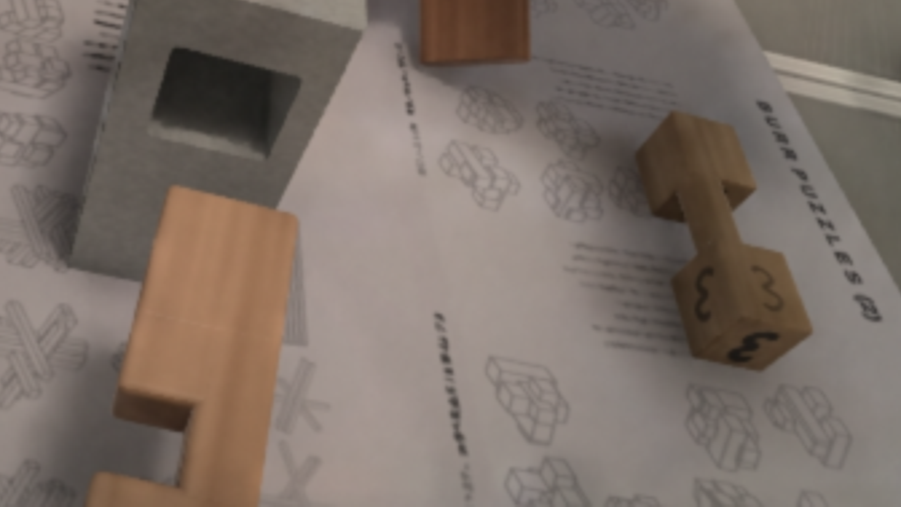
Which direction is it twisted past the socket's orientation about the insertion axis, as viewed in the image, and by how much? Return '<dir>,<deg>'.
counterclockwise,4
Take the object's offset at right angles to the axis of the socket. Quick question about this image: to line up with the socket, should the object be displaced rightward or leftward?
It should be displaced leftward.
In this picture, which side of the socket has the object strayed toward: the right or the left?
It has strayed toward the right.
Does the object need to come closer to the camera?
Yes.
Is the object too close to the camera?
No.
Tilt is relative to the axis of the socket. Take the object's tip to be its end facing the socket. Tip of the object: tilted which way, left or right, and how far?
5° to the right
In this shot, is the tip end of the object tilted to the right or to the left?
It's tilted to the right.
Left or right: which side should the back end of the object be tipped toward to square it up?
Right
